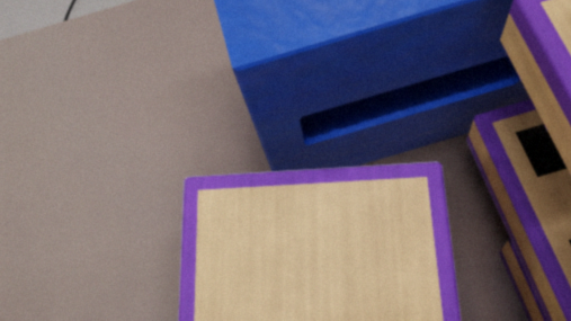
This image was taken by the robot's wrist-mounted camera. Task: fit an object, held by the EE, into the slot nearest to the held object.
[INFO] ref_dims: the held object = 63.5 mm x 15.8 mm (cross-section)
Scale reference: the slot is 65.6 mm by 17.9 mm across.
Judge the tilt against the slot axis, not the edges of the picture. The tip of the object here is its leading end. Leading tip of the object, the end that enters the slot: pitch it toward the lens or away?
Away

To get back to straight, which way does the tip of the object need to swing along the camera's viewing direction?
Away from the camera

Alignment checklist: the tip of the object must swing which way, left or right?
left

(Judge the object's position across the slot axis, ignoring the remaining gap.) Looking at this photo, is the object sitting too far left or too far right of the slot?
It's sitting too far left.

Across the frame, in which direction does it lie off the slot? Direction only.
left

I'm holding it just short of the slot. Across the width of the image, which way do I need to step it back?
To the right.

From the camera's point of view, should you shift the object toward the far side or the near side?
The far side
